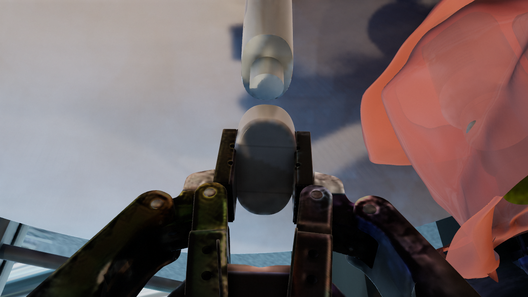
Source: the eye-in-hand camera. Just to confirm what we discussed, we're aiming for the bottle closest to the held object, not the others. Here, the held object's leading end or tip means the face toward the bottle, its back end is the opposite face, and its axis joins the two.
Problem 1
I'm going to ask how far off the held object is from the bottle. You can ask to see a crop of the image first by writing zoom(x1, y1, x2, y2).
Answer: zoom(170, 40, 370, 240)
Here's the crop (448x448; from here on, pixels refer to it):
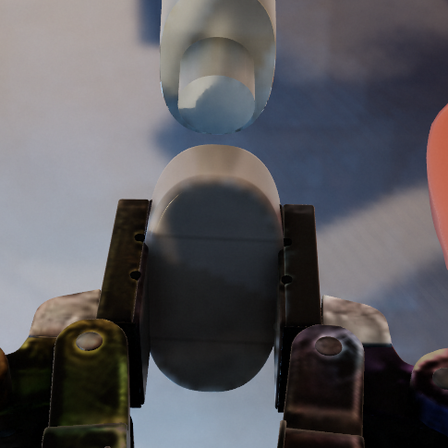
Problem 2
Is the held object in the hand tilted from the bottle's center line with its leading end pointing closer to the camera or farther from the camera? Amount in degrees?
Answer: Farther, 27°
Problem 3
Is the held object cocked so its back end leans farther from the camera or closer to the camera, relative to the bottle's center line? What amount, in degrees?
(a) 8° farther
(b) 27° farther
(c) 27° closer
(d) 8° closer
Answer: c
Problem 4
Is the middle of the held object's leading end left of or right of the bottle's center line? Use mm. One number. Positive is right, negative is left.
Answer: 0.4
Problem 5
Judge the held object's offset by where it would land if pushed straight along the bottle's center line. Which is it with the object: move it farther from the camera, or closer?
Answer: Move it closer to the camera, 3.5 mm.
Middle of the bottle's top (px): (216, 105)
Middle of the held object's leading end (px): (213, 249)
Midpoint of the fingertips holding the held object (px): (214, 240)
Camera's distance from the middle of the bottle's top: 22.6 cm
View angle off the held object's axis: 23°
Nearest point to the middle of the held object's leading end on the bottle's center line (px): (212, 238)
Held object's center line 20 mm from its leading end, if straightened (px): (211, 327)
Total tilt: 27°
